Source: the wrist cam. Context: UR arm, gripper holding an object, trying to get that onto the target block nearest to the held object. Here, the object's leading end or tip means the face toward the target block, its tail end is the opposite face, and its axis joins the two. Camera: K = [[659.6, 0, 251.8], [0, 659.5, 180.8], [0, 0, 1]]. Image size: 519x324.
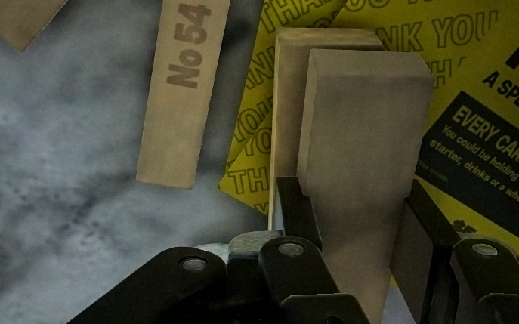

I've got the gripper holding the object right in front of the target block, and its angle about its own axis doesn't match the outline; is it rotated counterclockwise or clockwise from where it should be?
It's rotated 2° clockwise from where it should be.

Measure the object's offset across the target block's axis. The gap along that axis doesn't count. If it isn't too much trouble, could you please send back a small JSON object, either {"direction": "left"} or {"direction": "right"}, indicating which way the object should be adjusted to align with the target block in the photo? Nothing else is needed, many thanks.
{"direction": "left"}

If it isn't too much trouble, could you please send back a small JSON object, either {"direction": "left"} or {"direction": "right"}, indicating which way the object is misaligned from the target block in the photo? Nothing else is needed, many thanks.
{"direction": "right"}

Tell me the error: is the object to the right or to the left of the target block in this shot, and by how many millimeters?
To the right, 5 millimeters

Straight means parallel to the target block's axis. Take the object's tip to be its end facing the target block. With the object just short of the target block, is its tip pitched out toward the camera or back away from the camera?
Out toward the camera

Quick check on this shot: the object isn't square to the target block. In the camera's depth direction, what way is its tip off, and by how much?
Toward the camera, 4°
